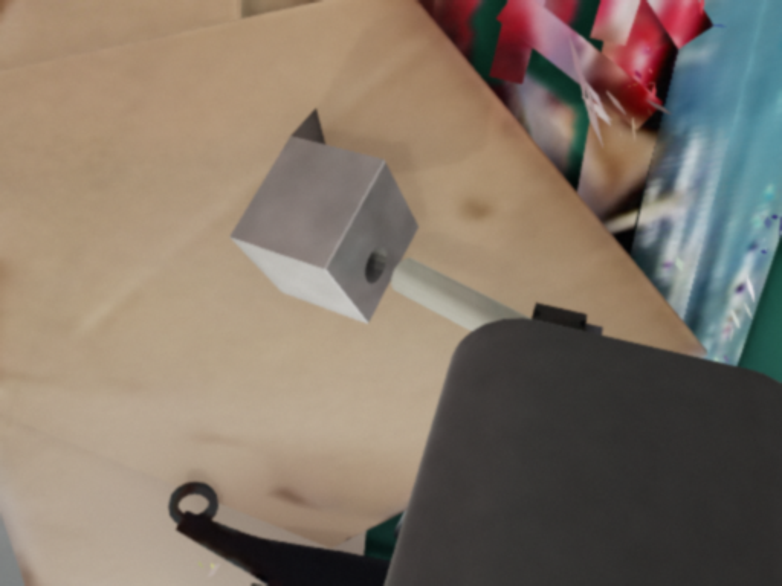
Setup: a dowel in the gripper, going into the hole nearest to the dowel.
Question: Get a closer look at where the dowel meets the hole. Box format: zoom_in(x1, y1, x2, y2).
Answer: zoom_in(340, 170, 520, 350)
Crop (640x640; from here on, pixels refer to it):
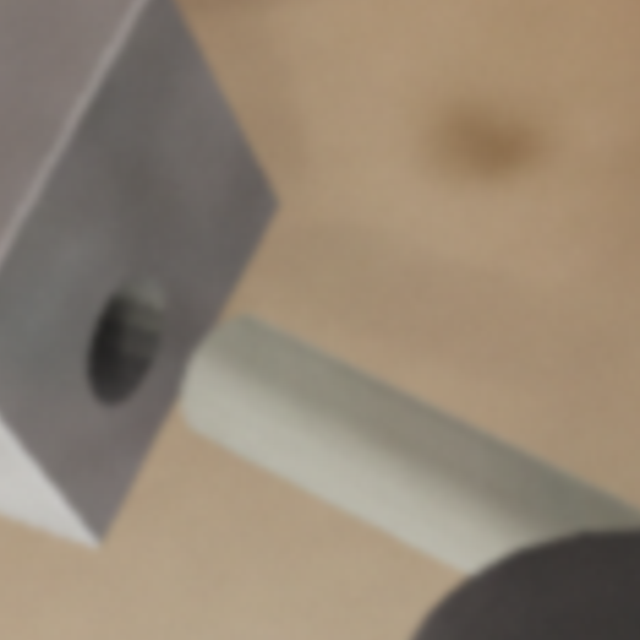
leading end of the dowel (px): [213, 367]
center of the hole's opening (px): [126, 340]
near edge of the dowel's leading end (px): [185, 358]
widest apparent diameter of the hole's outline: 137 px
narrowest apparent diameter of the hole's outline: 65 px
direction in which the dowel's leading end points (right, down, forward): [-0.79, -0.43, 0.43]
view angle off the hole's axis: 62 deg
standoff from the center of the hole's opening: 5.8 mm
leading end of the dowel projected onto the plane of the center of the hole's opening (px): [153, 347]
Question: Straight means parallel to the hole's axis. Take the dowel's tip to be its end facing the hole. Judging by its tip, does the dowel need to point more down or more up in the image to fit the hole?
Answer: down
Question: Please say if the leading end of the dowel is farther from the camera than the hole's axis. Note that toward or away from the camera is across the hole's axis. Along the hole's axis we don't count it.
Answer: yes
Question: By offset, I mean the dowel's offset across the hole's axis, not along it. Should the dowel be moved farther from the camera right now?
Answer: No
